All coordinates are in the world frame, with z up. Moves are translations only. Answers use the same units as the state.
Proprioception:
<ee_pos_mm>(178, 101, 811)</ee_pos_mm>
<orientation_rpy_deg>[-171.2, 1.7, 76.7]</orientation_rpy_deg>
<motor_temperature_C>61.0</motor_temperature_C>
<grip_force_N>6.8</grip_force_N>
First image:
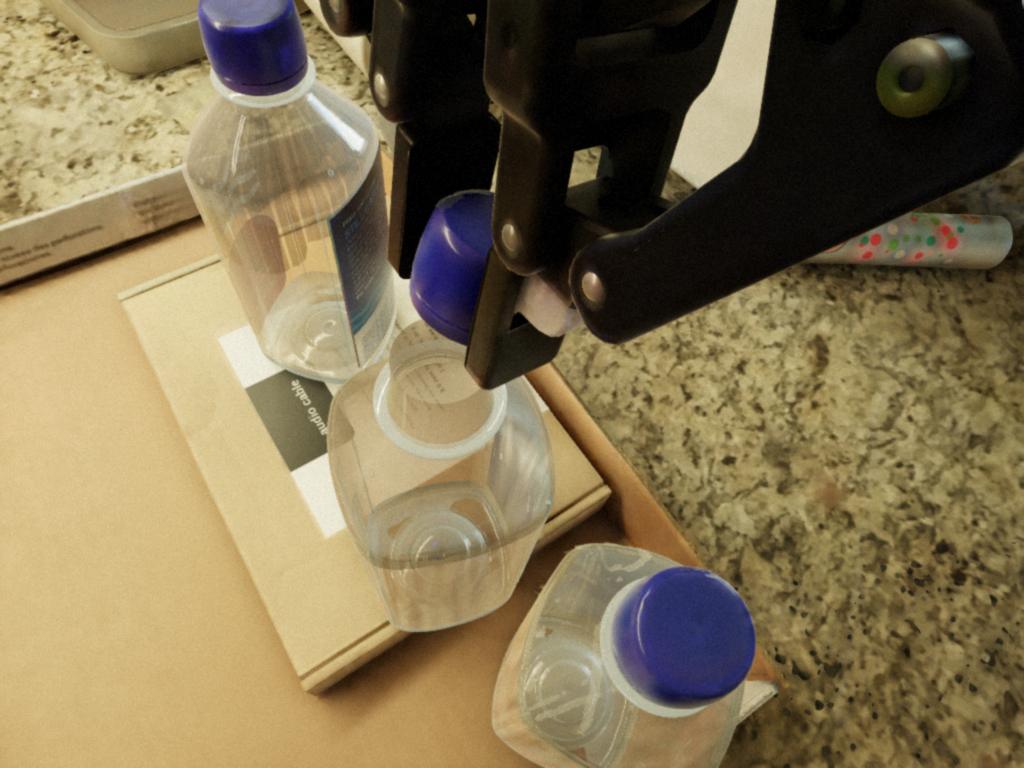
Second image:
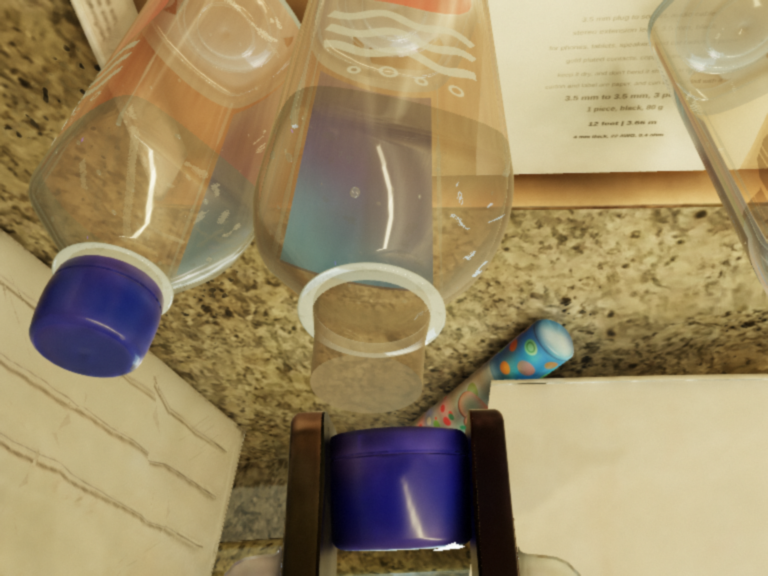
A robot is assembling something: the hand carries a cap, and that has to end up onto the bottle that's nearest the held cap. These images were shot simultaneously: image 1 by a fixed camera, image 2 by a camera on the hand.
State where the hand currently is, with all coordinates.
(178, 101, 811)
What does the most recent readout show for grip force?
6.8 N
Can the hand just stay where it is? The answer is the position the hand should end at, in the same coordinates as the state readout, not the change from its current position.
(178, 101, 811)
